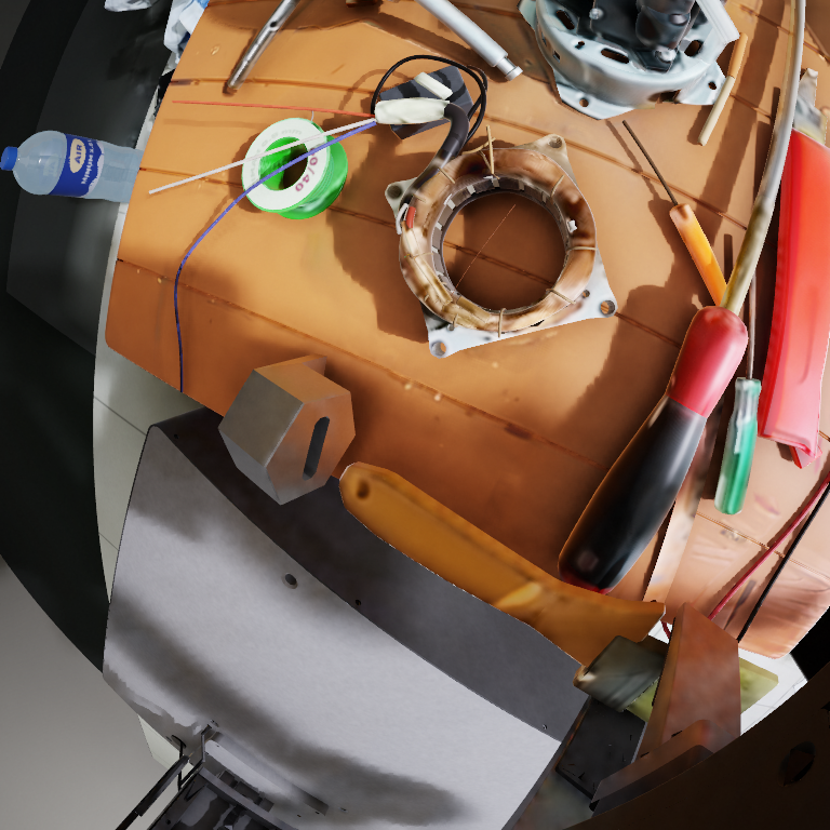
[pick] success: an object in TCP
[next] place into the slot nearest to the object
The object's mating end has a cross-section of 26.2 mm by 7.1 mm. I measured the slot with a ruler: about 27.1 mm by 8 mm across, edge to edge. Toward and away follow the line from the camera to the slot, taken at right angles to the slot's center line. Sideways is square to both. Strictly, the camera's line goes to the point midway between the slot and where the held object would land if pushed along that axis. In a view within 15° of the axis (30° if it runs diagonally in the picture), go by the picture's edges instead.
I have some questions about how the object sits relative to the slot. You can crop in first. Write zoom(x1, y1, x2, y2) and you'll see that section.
zoom(260, 360, 550, 650)
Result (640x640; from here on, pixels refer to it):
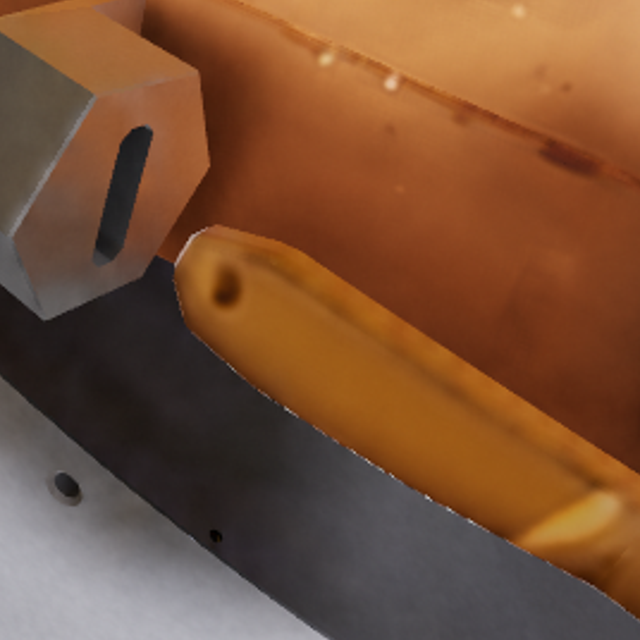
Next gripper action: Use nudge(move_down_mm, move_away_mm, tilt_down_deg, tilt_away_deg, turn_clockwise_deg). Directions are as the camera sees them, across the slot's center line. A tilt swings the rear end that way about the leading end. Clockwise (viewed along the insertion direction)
nudge(-2.0, -13.0, -1, 0, 1)
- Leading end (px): [182, 255]
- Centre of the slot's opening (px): [121, 198]
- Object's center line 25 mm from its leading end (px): [296, 335]
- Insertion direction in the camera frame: [-0.81, -0.46, 0.37]
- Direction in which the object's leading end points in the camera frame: [-0.80, -0.47, 0.37]
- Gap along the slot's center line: 8.7 mm
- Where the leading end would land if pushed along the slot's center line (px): [145, 229]
